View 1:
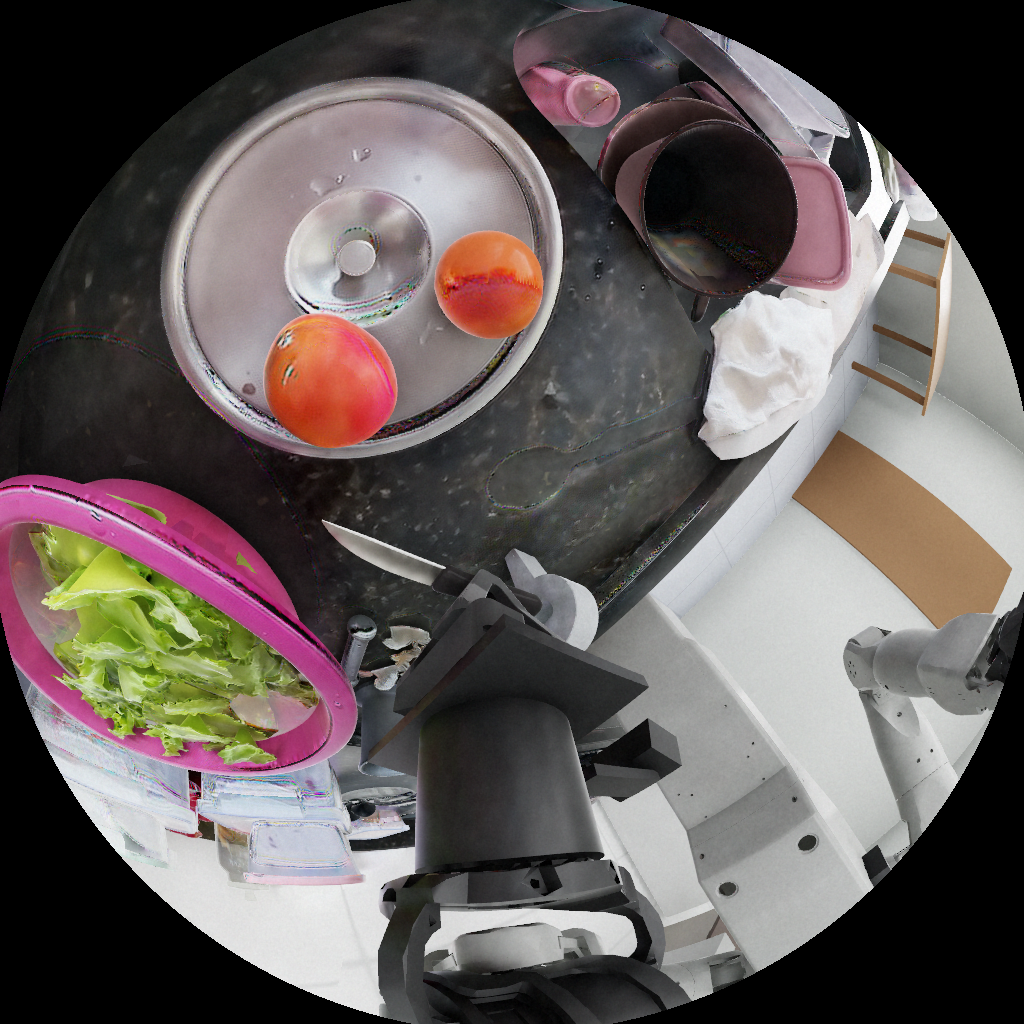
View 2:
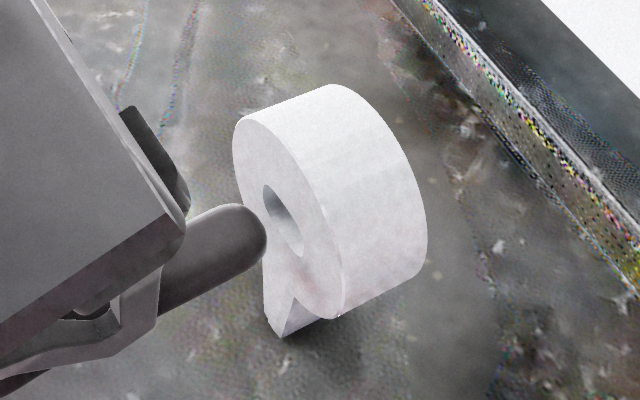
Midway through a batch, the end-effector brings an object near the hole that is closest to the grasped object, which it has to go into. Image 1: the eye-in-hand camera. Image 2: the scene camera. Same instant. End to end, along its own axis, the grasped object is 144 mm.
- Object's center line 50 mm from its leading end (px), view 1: [476, 590]
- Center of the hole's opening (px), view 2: [282, 220]
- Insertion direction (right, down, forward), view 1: [0.70, 0.38, 0.60]
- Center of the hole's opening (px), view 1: [540, 615]
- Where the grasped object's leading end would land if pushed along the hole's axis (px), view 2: [277, 215]
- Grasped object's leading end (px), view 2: [260, 223]
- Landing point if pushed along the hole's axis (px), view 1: [542, 611]
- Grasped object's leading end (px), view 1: [537, 610]
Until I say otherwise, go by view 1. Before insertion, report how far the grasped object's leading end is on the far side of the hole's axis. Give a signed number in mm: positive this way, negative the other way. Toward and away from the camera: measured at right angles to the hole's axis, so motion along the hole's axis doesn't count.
-0.6
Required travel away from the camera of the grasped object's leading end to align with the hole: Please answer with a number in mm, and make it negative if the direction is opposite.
0.6
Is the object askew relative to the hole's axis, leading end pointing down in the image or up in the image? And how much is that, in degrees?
Down, 1°
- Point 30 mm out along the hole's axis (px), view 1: [508, 606]
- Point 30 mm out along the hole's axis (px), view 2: [179, 266]
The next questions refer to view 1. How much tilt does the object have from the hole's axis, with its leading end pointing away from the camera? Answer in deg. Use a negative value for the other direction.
-4
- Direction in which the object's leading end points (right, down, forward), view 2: [0.83, -0.44, 0.34]
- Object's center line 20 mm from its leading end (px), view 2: [193, 258]
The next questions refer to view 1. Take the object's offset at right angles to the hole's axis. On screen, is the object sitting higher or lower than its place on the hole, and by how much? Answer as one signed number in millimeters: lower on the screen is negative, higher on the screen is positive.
+2.8 mm
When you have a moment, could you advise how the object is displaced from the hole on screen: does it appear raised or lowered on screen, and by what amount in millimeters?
Raised, 2.8 mm
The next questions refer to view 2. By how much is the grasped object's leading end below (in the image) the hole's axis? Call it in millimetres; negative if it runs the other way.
-1.7
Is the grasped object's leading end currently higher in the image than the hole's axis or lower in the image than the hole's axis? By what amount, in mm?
Higher, 1.7 mm
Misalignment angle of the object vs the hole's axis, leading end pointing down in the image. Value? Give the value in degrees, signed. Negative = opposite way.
-3
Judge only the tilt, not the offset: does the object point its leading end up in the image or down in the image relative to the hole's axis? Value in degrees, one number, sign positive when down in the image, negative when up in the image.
-3
